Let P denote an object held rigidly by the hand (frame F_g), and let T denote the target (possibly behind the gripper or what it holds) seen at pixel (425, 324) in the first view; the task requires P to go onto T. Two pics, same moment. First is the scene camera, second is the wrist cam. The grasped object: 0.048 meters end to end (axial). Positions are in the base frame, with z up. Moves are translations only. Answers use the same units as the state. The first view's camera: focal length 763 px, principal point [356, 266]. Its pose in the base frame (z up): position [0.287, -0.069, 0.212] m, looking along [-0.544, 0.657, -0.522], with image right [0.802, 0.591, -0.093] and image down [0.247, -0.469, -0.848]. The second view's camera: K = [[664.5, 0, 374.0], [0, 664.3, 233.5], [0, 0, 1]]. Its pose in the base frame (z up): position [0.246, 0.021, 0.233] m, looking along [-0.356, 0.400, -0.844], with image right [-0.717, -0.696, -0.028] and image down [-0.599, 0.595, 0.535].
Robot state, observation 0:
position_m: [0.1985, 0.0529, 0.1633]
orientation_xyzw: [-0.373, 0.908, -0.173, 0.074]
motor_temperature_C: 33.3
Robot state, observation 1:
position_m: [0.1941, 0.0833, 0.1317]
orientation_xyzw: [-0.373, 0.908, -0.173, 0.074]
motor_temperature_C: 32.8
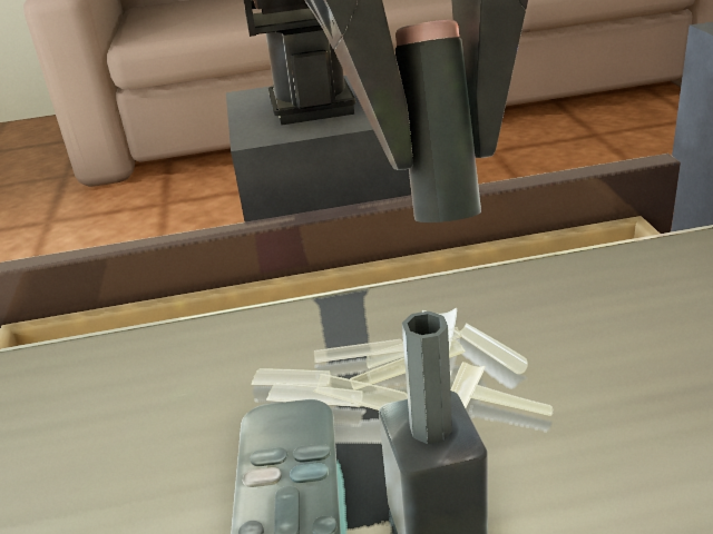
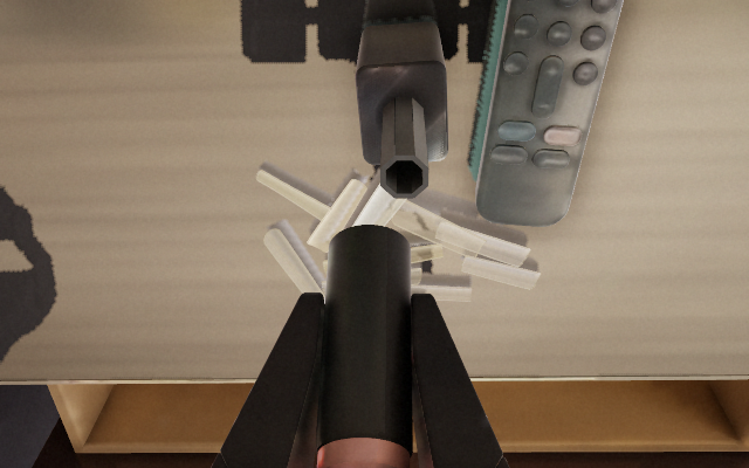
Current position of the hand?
[0.1941, 0.0833, 0.1317]

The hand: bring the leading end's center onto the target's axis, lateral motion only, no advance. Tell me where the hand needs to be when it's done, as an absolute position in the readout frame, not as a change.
[0.1887, 0.0781, 0.1317]
